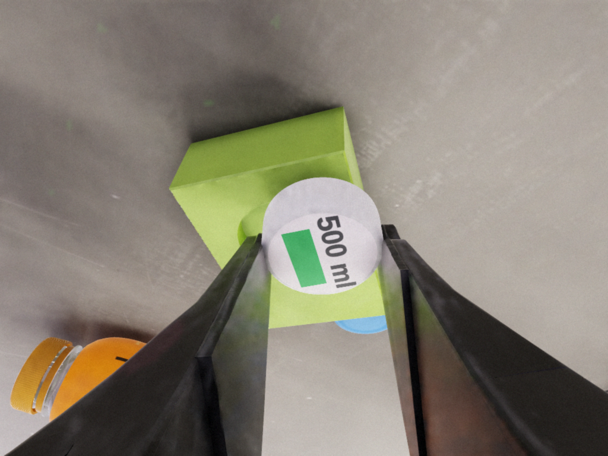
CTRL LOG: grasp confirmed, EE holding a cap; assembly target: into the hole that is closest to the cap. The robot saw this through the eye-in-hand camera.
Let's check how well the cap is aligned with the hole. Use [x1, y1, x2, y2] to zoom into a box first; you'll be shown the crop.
[190, 10, 500, 320]
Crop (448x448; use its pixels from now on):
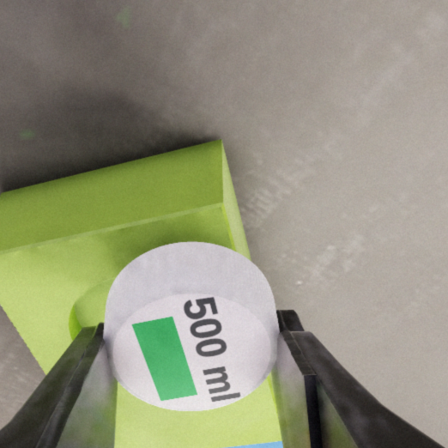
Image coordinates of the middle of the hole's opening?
[143, 332]
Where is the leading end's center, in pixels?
[189, 313]
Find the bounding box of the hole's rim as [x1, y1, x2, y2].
[68, 274, 218, 381]
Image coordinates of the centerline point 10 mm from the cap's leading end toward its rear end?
[191, 347]
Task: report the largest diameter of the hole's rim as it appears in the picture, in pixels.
150 px
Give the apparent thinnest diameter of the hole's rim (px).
105 px
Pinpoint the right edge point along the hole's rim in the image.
[217, 339]
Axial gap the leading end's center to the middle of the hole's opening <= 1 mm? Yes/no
no
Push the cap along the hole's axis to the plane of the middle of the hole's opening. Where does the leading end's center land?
[191, 268]
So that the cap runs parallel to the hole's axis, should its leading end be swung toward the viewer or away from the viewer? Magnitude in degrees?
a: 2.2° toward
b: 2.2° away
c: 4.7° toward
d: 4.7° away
c
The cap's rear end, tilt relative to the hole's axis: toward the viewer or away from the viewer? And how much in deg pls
toward, 4.7°
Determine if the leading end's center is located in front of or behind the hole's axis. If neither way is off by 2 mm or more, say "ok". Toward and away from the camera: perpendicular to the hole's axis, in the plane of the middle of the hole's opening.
in front
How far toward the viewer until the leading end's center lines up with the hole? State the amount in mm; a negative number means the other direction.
-20.8
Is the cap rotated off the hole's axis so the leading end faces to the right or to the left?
left
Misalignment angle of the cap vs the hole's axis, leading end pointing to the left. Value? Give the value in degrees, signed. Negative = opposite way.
2.7
